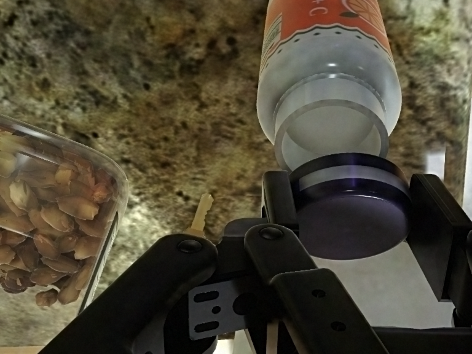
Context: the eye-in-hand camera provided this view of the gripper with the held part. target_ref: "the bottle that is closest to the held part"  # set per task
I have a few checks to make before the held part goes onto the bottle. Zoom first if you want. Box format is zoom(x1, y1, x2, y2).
zoom(200, 60, 460, 320)
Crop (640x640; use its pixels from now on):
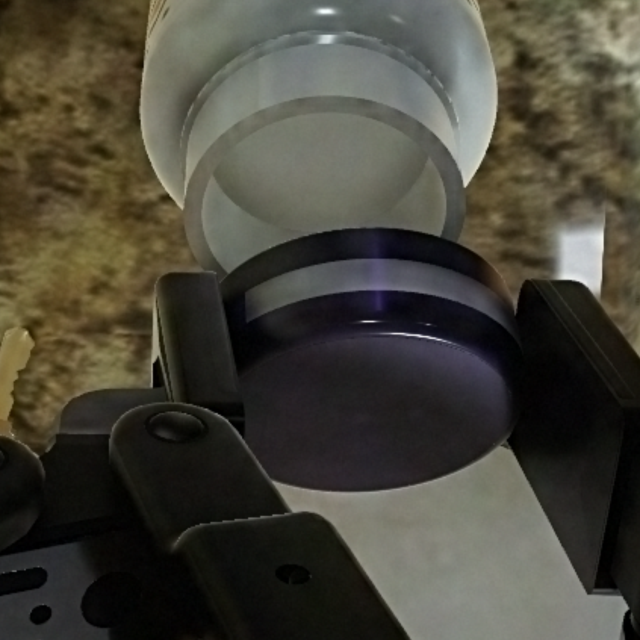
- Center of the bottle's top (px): (322,215)
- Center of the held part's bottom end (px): (353,323)
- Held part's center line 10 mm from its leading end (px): (359,388)
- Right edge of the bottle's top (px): (467,202)
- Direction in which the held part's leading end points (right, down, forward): [0.04, -0.79, 0.61]
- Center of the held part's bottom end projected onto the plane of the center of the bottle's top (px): (350,285)

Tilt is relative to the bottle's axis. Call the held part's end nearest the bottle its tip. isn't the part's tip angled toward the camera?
yes

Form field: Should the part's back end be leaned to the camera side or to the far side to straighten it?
The back end should be leaned 13° to the camera side.

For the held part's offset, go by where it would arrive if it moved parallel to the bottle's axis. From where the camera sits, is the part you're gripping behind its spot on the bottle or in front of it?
Behind
